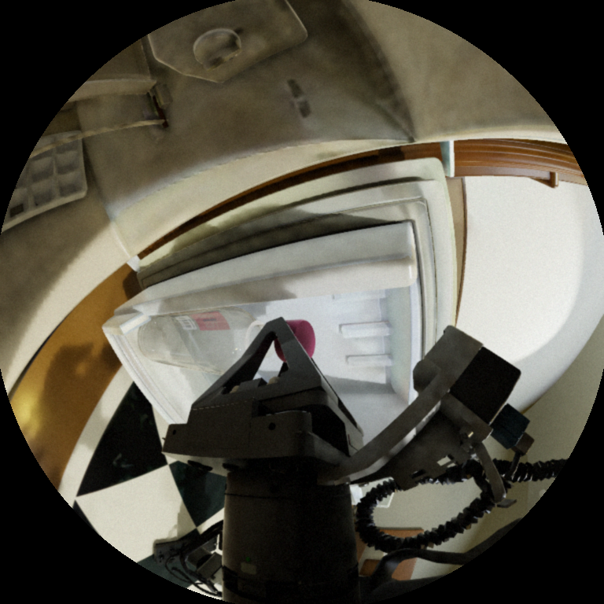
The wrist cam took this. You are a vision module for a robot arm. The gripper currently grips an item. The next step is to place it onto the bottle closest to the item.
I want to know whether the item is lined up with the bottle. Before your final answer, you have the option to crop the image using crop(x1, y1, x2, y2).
crop(230, 300, 330, 400)
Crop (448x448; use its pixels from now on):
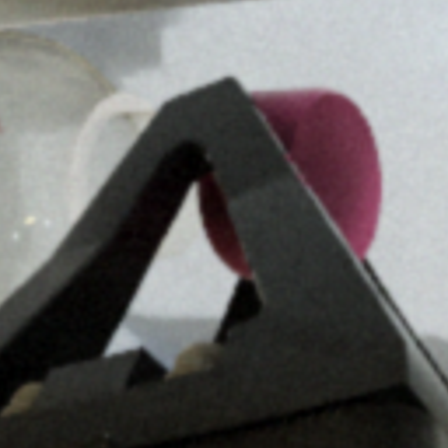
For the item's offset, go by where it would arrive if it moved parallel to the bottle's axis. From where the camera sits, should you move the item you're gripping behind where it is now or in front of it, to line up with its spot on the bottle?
In front
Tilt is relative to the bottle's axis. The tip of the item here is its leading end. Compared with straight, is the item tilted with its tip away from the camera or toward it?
It's tilted with its tip away from the camera.
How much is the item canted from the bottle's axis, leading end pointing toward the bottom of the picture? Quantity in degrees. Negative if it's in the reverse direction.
0
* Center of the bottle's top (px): (170, 183)
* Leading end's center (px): (254, 185)
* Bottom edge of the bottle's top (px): (171, 258)
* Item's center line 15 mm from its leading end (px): (333, 184)
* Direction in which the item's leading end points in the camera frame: [-0.85, 0.11, 0.51]
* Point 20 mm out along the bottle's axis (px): (274, 182)
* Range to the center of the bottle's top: 16.2 cm
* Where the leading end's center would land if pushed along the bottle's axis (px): (177, 186)
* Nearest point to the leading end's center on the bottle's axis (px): (248, 183)
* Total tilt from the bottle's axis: 6°
